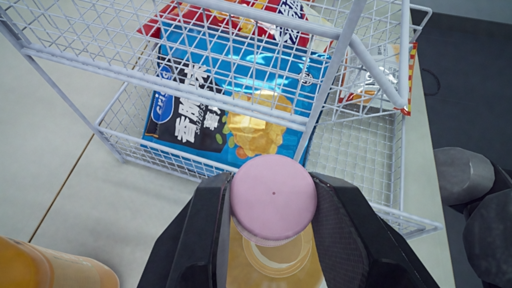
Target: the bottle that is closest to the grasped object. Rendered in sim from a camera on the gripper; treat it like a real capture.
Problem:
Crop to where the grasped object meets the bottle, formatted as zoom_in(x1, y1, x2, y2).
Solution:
zoom_in(200, 118, 370, 288)
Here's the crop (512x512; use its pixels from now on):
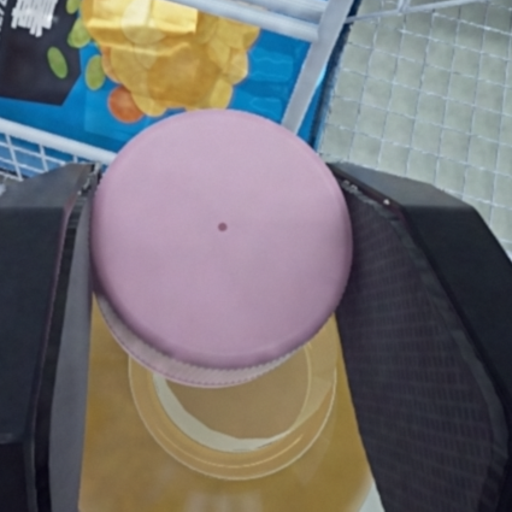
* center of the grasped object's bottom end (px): (207, 265)
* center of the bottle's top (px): (247, 340)
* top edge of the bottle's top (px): (242, 250)
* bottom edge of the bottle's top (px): (251, 441)
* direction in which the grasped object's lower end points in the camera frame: [-0.05, 0.44, 0.90]

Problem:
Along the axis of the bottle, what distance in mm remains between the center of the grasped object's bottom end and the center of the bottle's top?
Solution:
Hard to tell from nearly end-on: about 5 to 17 mm. A side view would help.
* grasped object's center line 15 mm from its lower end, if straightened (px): (218, 226)
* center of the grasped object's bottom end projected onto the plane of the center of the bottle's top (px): (201, 284)

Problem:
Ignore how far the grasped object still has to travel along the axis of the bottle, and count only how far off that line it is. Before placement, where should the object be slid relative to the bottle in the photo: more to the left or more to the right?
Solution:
It should be slid more to the right.

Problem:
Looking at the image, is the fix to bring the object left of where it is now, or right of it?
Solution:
The fix is to bring it right.

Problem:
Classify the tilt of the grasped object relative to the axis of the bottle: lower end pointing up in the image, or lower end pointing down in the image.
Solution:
up

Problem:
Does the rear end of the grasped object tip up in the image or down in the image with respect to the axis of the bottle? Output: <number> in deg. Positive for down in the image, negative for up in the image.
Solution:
4

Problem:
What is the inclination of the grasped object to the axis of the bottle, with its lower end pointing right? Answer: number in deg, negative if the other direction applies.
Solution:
0

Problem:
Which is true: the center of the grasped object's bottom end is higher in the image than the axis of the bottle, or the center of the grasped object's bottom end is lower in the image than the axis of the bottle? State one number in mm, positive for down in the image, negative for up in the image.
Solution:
-7.5

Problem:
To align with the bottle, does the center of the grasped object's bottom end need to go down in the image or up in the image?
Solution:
down
